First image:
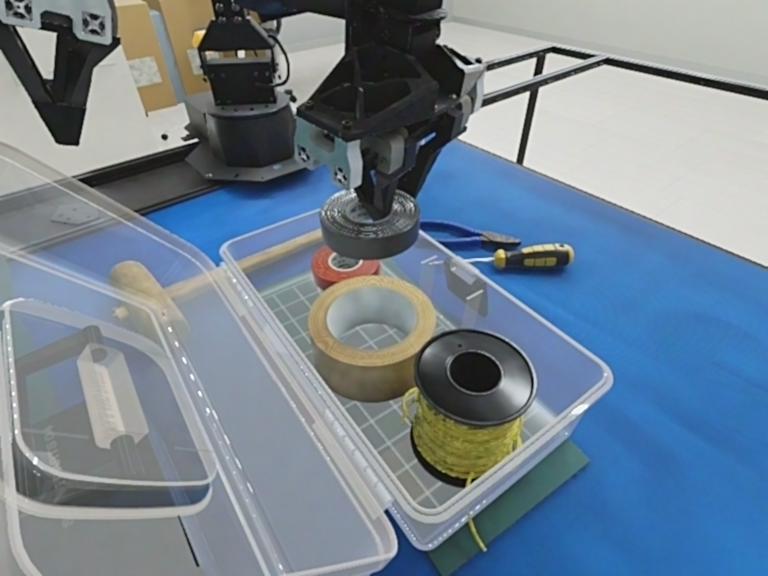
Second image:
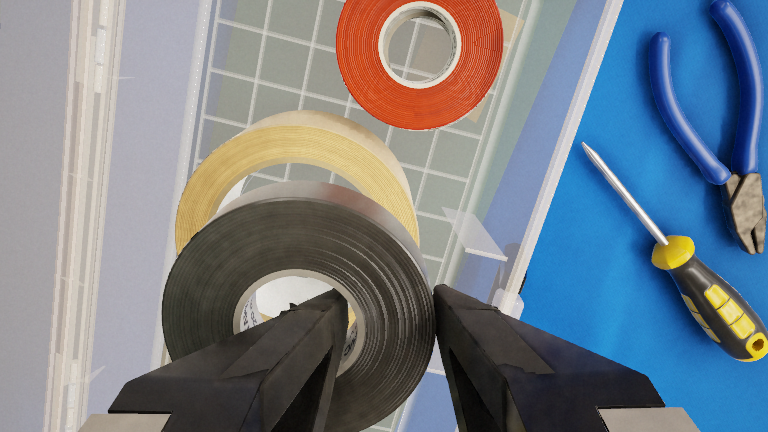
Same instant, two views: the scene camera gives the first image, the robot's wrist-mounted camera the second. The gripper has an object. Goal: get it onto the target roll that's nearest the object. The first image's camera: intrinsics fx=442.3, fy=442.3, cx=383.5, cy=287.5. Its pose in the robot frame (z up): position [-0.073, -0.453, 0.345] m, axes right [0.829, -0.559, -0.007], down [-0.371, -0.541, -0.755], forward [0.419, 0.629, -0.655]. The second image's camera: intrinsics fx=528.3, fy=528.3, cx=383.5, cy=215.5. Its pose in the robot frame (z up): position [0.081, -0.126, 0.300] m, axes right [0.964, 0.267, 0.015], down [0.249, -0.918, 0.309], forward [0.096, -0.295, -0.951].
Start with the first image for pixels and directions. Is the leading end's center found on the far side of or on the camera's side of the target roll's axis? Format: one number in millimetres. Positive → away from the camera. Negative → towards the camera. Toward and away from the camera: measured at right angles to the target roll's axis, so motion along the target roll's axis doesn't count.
18

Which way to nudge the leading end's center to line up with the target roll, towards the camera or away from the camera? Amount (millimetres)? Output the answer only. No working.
Towards, 18 mm

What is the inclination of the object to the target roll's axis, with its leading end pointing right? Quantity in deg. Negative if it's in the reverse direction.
1

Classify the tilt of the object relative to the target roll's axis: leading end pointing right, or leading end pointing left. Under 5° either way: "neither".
neither
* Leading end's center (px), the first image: (370, 231)
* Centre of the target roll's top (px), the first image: (371, 315)
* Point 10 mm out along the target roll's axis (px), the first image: (371, 307)
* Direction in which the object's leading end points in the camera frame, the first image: [0.02, 0.75, 0.66]
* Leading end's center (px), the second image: (308, 298)
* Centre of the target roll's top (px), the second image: (297, 246)
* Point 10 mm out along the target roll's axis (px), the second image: (294, 254)
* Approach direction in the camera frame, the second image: [-0.01, -0.31, 0.95]
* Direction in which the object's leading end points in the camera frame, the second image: [0.00, -0.30, 0.95]
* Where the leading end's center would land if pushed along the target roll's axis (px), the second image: (328, 222)
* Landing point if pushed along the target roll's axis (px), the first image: (372, 301)
